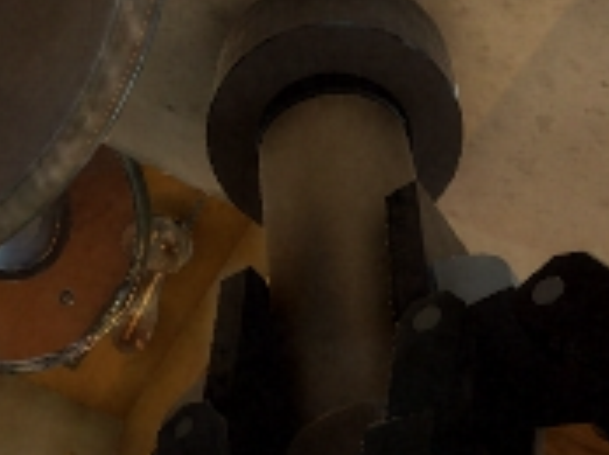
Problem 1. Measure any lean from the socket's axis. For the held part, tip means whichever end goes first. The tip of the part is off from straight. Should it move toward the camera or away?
away

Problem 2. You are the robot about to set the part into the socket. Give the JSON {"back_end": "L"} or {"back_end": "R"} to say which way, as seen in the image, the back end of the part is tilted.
{"back_end": "R"}

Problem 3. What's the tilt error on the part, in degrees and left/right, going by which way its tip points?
6° left

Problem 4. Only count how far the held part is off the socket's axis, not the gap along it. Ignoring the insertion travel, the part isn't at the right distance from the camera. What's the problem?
It's too close to the camera.

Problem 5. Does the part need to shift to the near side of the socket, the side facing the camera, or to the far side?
far
